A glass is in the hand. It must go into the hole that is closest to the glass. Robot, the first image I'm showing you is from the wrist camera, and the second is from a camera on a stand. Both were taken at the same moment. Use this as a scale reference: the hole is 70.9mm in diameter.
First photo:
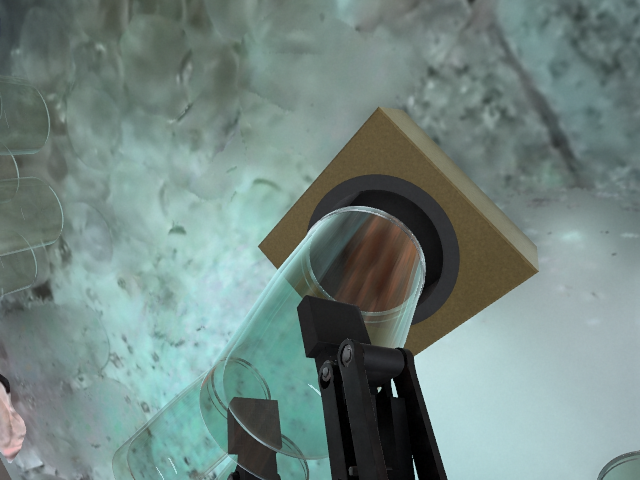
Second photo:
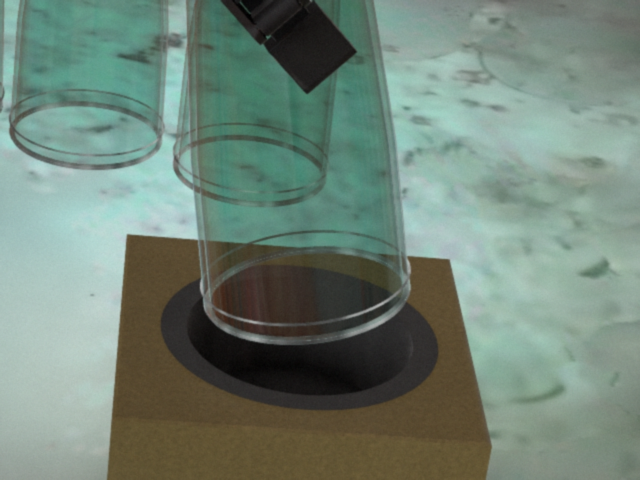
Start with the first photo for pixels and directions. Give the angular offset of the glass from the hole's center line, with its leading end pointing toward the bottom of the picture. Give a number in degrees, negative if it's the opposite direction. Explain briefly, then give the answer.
Leading end at (363, 263)
50 mm back along its center line: (333, 317)
If it were straight, that would be at (321, 297)
The difference has a component of 18.8 px toward the bottom of the picture
At about 2.18 px/mm, that's 18.8 / 2.18 = 8.6 mm
Its tail end leans asin(8.6 / 50) = 10° that way, so its leading end points toward the top of the picture
Final answer: -10
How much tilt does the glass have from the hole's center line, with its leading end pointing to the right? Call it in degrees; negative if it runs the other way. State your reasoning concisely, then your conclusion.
Leading end at (363, 263)
50 mm back along its center line: (333, 317)
If it were straight, that would be at (321, 297)
The difference has a component of 11.0 px to the right
At about 2.19 px/mm, that's 11.0 / 2.19 = 5.0 mm
Its tail end leans asin(5.0 / 50) = 6° that way, so its leading end points to the left
Final answer: -6
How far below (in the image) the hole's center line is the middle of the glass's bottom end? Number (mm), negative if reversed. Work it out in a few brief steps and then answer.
Leading end at (363, 263), hole at (376, 254)
Gap along the axis ≈ 11.2 mm
Pushed straight in, it lands at (370, 257)
Its miss has a component of 3.6 px toward the bottom of the picture
Scale that way ≈ 1.74 px/mm
Offset = 3.6 / 1.74 = 2.1 mm
Final answer: 2.1
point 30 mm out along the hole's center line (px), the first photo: (356, 271)
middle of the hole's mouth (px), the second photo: (300, 333)
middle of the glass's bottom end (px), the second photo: (307, 296)
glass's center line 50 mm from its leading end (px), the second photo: (293, 147)
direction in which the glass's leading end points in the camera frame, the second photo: [0.08, 0.90, 0.42]
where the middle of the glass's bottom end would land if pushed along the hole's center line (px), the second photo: (303, 327)
